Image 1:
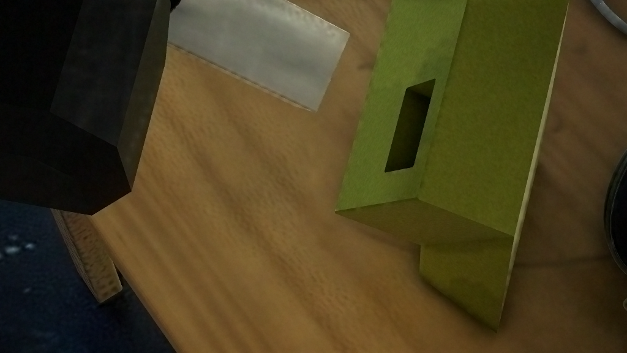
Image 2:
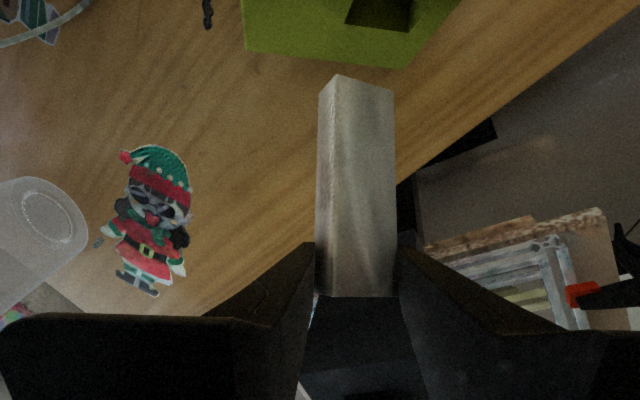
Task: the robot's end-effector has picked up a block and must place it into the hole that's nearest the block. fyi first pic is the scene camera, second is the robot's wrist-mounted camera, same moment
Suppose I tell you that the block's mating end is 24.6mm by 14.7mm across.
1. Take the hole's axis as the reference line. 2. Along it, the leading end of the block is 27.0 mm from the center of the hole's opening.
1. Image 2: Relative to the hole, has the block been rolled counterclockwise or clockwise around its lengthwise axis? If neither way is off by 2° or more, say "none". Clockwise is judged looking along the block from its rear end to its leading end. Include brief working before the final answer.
Across its leading end, its midline runs from x=326, y=83 to x=382, y=99
Matched to the hole, that would run from x=323, y=87 to x=386, y=95
So it's rolled about 14° clockwise
So: Clockwise

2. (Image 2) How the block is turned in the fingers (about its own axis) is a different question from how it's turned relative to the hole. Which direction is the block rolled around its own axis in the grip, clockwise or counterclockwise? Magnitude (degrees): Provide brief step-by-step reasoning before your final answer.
Across its leading end, its midline runs from x=326, y=83 to x=382, y=99
Square in the fingers, that would run from x=323, y=91 to x=388, y=92
So it's rolled about 25° clockwise
So: 25° clockwise

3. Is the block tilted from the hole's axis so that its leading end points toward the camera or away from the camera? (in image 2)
Away

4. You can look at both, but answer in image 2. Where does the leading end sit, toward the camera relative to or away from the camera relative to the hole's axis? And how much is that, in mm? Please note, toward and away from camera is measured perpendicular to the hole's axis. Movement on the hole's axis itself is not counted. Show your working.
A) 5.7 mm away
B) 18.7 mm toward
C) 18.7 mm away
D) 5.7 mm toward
Image 2: leading end at x=355, y=91, hole at x=385, y=14
Image 1: leading end at x=323, y=71, hole at x=409, y=126
Let g be the gap along the axis, d the offset away from image 2's camera, and s the offset to the right in image 2
s ≈ -10.5 mm
In image 2 it looks 24.8 mm out along the axis: 0.81 g + 0.59 d + 0.03 s = 24.8
In image 1 it looks -5.0 mm across the axis (down is positive): 0.6 d + 0.8 s = -5.0
Solving: g = 26.9 mm, d = 5.7 mm
So: A

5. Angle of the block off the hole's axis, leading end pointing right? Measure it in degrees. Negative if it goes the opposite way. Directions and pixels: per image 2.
-1
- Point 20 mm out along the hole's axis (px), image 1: x=350, y=101
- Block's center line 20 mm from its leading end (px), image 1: x=265, y=42
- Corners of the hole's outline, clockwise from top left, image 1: x=406, y=88, x=436, y=77, x=413, y=166, x=383, y=173
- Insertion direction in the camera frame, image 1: [0.87, 0.33, 0.37]
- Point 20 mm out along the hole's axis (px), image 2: x=384, y=65
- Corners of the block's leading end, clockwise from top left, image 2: x=335, y=72, x=394, y=90, x=372, y=107, x=318, y=93
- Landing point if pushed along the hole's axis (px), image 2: x=356, y=25
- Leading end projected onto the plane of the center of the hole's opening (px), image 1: x=401, y=104
